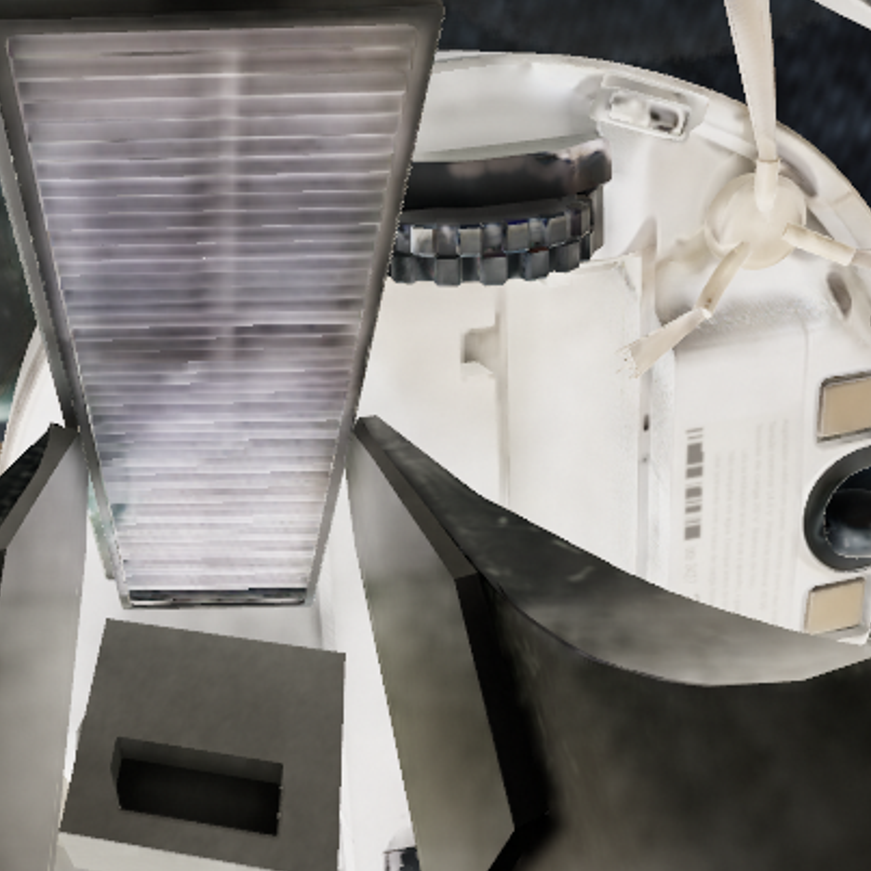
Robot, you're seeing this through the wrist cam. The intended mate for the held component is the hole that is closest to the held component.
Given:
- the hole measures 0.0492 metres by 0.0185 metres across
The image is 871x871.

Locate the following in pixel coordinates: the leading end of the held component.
(207, 579)
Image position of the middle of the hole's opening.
(194, 784)
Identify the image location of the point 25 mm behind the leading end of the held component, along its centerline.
(205, 531)
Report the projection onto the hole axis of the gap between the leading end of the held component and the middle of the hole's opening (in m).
0.1031 m
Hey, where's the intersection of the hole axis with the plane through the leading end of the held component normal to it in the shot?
(180, 630)
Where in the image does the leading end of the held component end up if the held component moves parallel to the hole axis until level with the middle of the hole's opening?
(212, 742)
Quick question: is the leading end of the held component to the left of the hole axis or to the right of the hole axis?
right
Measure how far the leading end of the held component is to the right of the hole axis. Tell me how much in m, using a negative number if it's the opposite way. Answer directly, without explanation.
0.0061
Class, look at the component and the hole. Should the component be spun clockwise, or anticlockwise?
clockwise
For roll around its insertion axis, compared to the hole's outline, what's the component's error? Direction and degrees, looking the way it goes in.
Counterclockwise 9°
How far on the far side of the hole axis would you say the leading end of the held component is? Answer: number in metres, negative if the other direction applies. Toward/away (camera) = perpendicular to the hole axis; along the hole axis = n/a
0.0107
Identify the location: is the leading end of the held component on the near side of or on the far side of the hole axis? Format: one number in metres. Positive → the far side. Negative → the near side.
0.0107
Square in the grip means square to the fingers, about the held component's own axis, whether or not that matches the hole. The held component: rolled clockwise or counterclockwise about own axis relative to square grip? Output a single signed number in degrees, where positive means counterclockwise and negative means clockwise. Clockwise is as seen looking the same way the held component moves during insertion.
-1
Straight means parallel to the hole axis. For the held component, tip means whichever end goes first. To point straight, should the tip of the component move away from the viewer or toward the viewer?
toward
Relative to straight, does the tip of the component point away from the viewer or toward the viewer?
away
